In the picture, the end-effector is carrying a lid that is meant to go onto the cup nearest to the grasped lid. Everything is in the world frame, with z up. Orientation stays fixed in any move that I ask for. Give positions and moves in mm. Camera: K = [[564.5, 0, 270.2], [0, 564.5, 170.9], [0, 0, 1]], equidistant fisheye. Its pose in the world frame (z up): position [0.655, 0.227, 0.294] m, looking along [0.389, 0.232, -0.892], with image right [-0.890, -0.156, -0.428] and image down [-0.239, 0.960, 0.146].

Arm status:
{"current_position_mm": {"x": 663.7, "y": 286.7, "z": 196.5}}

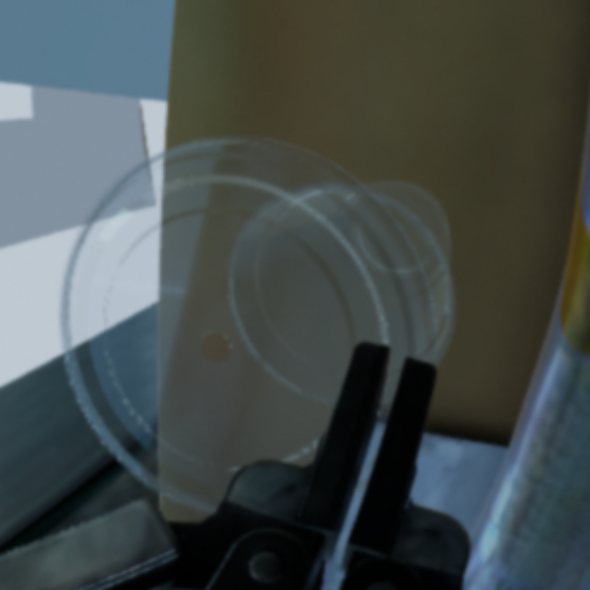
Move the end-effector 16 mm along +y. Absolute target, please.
{"x": 663.7, "y": 302.7, "z": 196.5}
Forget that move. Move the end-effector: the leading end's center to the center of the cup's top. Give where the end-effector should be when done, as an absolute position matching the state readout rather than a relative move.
{"x": 661.7, "y": 308.4, "z": 115.2}
